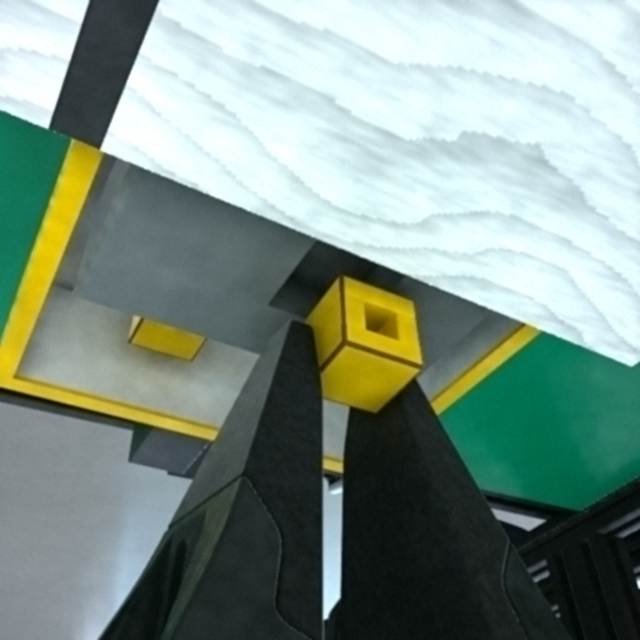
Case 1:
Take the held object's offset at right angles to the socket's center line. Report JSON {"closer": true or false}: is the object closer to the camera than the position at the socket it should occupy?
{"closer": false}

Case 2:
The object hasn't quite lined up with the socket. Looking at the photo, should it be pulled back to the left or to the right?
It should be pulled back to the left.

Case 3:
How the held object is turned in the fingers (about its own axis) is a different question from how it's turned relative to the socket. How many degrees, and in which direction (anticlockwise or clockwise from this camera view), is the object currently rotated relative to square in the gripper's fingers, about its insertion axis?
2°, anticlockwise

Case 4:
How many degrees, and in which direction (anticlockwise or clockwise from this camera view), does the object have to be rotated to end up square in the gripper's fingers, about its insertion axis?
2°, clockwise

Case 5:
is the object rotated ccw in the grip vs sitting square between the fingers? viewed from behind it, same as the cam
yes

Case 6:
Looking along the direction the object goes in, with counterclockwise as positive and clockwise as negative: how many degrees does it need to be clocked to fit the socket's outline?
-2°

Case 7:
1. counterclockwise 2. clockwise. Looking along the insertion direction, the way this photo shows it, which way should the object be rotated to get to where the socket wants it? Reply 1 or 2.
2
